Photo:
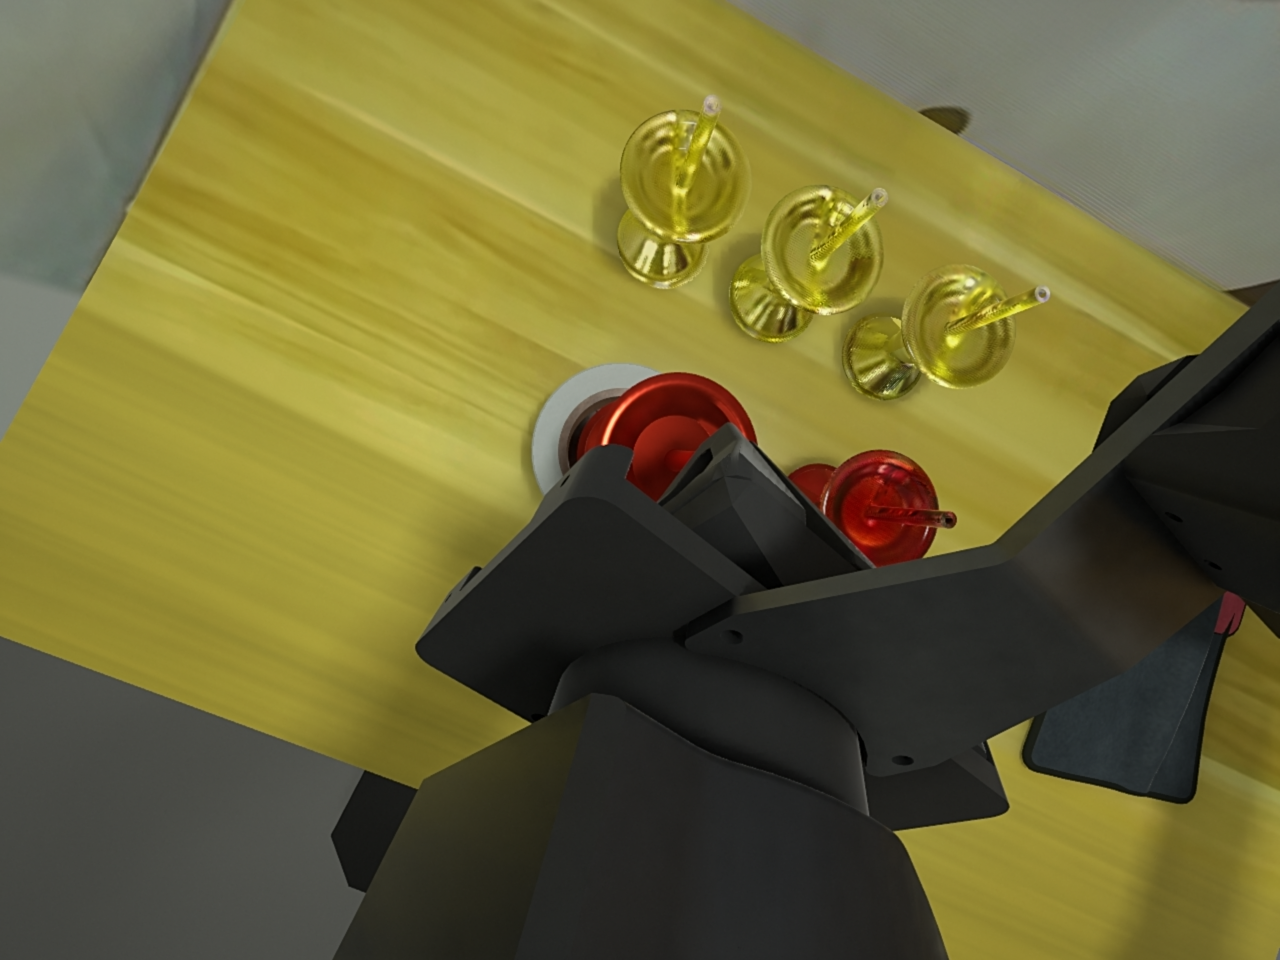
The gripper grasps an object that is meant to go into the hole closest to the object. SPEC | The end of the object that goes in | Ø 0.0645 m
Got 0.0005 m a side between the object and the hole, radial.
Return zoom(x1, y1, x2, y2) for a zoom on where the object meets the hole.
zoom(530, 340, 740, 550)
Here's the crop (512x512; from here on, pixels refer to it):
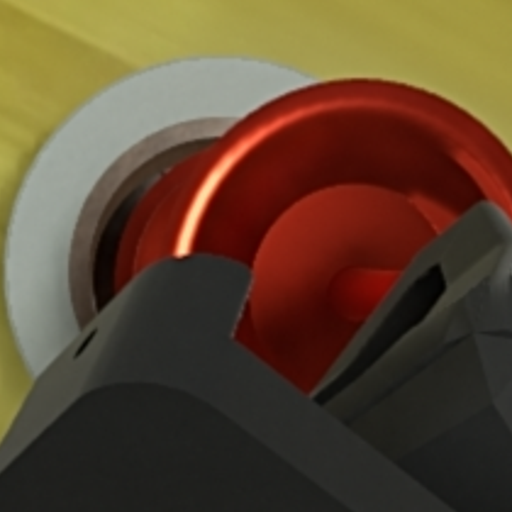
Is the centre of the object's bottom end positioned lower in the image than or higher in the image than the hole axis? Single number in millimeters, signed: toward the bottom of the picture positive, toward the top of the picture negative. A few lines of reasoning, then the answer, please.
Leading end at [252, 282], hole at [225, 272]
Gap along the axis ≈ 12.3 mm
Pushed straight in, it lands at [247, 285]
Its miss has a component of 12.9 px toward the bottom of the picture
Scale that way ≈ 4.15 px/mm
Offset = 12.9 / 4.15 = 3.1 mm
=> 3.1
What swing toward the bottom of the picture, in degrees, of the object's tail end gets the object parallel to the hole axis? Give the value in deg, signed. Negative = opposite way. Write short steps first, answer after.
Leading end at [252, 282]
50 mm back along its center line: [320, 290]
If it were straight, that would be at [281, 270]
The difference has a component of 19.5 px toward the bottom of the picture
At about 5.25 px/mm, that's 19.5 / 5.25 = 3.7 mm
Its tail end leans asin(3.7 / 50) = 4° that way, so its leading end points toward the top of the picture
=> -4
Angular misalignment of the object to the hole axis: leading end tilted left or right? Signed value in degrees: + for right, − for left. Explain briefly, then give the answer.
Leading end at [252, 282]
50 mm back along its center line: [320, 290]
If it were straight, that would be at [281, 270]
The difference has a component of 40.1 px right
At about 5.19 px/mm, that's 40.1 / 5.19 = 7.7 mm
Its tail end leans asin(7.7 / 50) = 9° that way, so its leading end points left
=> -9
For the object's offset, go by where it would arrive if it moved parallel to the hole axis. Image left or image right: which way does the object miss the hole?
Image right
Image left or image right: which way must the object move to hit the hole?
Image left
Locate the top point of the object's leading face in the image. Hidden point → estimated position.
[255, 142]
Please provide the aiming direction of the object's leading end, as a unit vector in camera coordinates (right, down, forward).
[-0.27, -0.07, 0.96]
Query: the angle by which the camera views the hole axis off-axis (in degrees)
6
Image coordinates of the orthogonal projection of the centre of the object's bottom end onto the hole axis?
[230, 269]
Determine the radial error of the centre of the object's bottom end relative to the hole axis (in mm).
6.0
